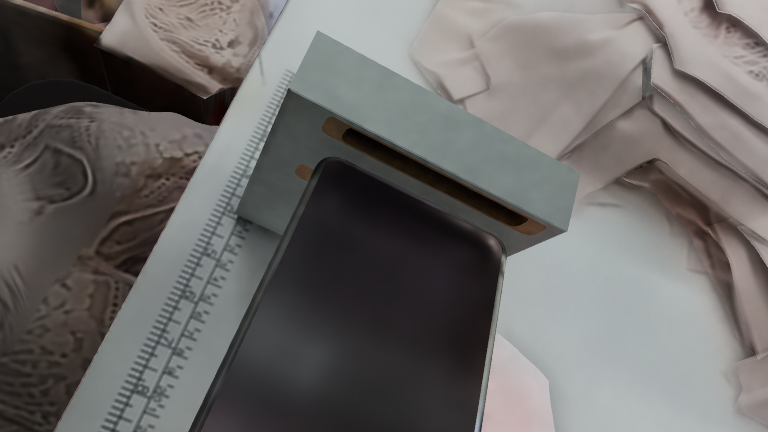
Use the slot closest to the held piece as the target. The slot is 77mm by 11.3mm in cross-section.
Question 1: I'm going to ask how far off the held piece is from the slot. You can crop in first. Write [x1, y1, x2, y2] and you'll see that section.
[240, 2, 670, 432]
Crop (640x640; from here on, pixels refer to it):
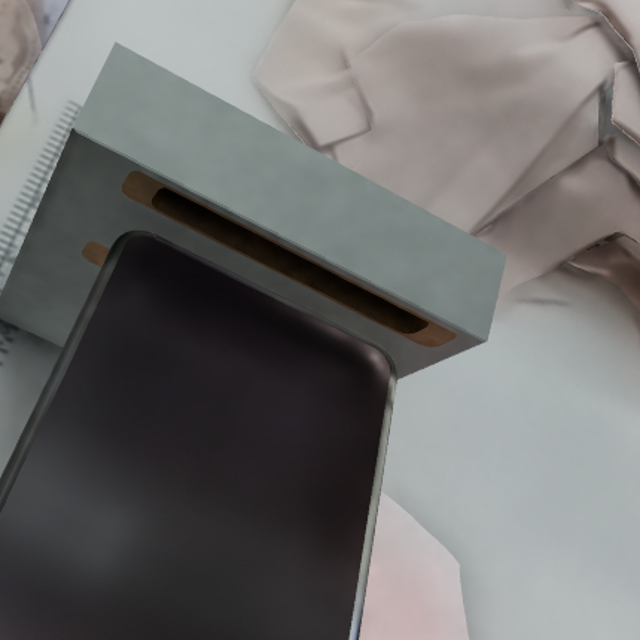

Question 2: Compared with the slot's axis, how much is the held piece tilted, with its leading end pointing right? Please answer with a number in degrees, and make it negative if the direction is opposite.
-2

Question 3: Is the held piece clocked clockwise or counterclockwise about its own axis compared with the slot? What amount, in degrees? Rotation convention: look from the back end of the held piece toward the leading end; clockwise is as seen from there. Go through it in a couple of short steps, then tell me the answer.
Across its leading end, its midline runs from [133, 235] to [381, 356]
Matched to the slot, that would run from [136, 230] to [377, 360]
So it's rolled about 3° counterclockwise
Answer: counterclockwise, 3°

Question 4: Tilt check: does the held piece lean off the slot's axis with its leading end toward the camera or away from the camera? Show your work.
If it were straight, the held piece would be seen about 64° from end-on
It's seen about 47° from end-on
Its back end leans 64 - 47 = 17° toward the camera, so its leading end points away from the camera
Answer: away
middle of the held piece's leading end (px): [260, 297]
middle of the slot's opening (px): [291, 265]
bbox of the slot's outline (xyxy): [147, 185, 432, 336]
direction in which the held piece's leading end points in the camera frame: [0.25, -0.72, 0.65]
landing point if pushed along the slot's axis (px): [272, 260]
